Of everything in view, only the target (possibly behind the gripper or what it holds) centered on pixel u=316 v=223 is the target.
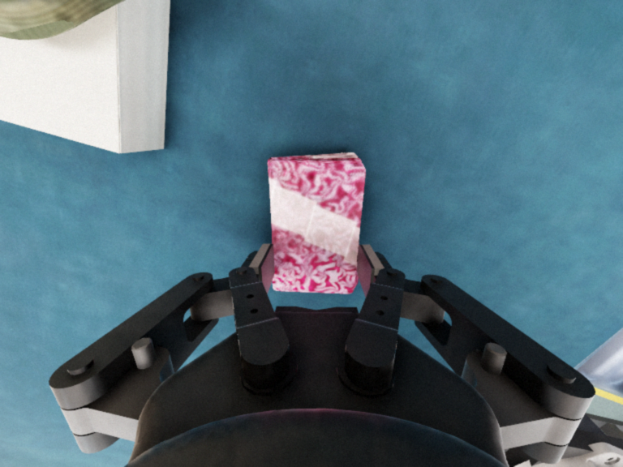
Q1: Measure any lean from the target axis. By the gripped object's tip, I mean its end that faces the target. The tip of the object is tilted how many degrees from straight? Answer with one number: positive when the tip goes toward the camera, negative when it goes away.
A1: -7°
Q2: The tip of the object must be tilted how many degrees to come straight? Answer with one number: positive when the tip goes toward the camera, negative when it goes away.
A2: +7°
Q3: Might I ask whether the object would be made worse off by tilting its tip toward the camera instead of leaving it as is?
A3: No
